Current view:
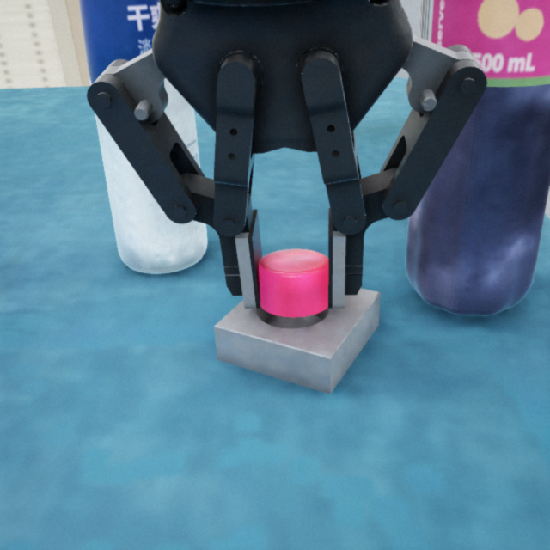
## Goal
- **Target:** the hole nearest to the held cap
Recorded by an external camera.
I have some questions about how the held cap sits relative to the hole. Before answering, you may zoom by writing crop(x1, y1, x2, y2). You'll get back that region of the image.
crop(230, 200, 390, 360)
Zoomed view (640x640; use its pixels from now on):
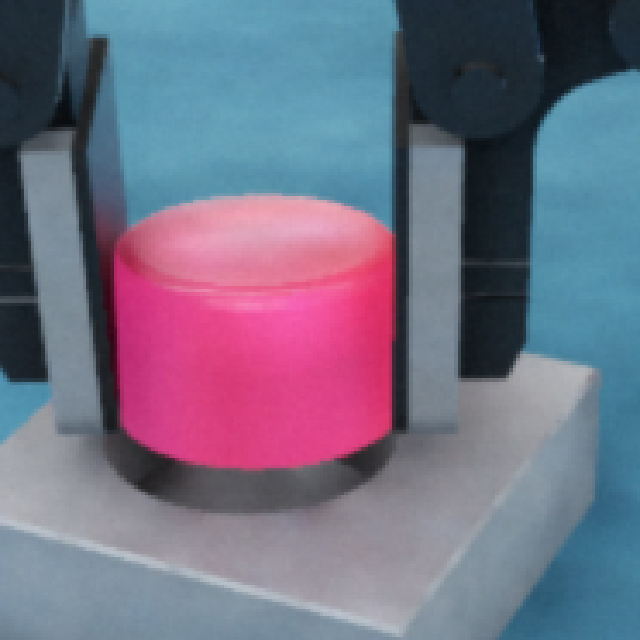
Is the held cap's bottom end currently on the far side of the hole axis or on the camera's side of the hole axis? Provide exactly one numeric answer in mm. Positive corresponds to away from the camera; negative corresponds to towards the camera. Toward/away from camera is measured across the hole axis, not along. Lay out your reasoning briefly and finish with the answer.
Lower end at (259, 406), hole at (249, 432)
Gap along the axis ≈ 4.5 mm
Pushed straight in, it lands at (259, 442)
Its miss has a component of 10.6 px towards the camera
Scale that way ≈ 4.9 px/mm
Offset = 10.6 / 4.9 = 2.2 mm
Answer: -2.2
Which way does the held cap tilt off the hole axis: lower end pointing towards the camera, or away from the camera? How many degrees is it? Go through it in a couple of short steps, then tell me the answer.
If it were straight, the held cap would be seen about 59° from end-on
It's seen about 65° from end-on
Its rear end leans 65 - 59 = 6° away from the camera, so its lower end points towards the camera
Answer: 6 degrees towards
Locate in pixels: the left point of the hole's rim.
(102, 436)
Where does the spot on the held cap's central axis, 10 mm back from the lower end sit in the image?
(257, 319)
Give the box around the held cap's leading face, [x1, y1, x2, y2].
[119, 351, 399, 468]
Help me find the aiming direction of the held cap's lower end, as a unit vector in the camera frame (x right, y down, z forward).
[0.03, 0.93, 0.38]
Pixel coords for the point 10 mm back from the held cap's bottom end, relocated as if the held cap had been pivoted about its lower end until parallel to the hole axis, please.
(256, 324)
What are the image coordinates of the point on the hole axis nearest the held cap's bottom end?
(248, 396)
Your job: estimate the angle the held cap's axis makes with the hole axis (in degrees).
6
